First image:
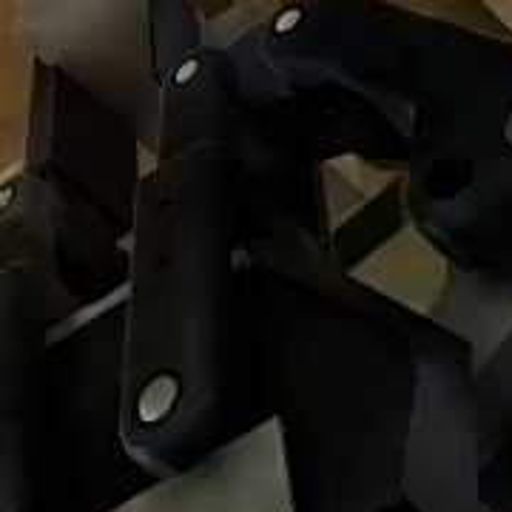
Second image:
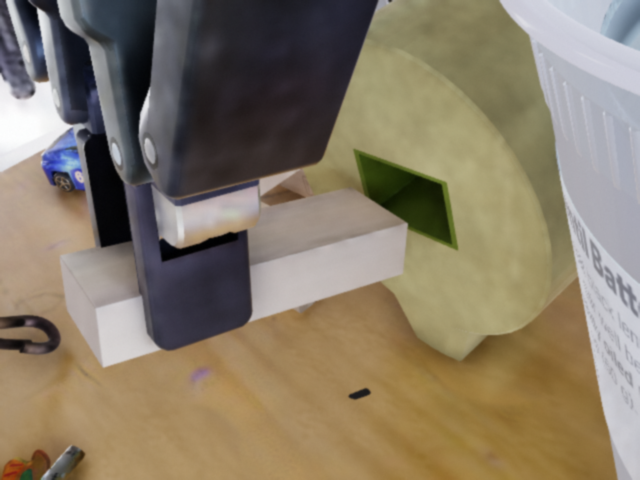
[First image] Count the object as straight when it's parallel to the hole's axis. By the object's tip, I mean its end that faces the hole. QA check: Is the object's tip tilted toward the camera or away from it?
The tip is tilted 20° away from the camera.
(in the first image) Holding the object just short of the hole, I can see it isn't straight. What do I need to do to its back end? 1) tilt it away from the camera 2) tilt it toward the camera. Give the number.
1
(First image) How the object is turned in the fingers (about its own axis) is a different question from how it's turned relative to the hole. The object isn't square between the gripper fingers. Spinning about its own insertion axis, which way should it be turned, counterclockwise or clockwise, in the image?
counterclockwise
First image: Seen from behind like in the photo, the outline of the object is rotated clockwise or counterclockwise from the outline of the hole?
clockwise
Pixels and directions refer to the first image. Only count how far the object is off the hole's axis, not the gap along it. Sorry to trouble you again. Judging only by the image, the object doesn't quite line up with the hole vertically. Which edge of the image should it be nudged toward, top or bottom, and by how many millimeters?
Bottom, 1.1 mm
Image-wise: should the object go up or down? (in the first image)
Down
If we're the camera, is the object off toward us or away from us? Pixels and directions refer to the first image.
away from us
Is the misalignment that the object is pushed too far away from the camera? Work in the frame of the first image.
Yes
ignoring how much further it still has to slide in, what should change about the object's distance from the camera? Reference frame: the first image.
make it closer
